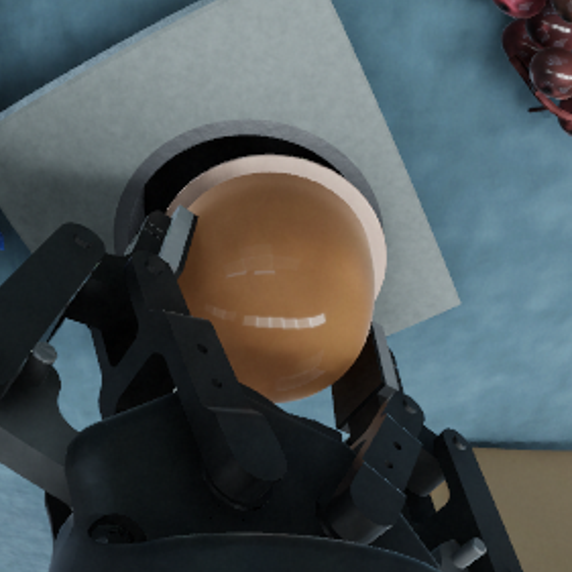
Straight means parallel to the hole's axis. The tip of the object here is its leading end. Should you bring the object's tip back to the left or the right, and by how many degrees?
The left, 2°
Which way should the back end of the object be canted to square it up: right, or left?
It should be canted right.
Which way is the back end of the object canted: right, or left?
It's canted left.
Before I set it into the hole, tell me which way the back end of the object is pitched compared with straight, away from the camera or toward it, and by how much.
Toward the camera by 3°
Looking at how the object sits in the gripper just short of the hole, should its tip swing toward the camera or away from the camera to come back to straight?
Its tip should swing 3° toward the camera.
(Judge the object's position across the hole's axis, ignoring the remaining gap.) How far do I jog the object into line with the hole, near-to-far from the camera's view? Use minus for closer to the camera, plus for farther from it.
-4 mm
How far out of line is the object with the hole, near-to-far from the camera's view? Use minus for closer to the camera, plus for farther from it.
+4 mm
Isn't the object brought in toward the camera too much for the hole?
No
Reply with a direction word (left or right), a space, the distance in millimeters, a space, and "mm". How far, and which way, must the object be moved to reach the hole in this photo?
left 8 mm
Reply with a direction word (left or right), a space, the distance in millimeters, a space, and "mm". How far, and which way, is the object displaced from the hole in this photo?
right 8 mm
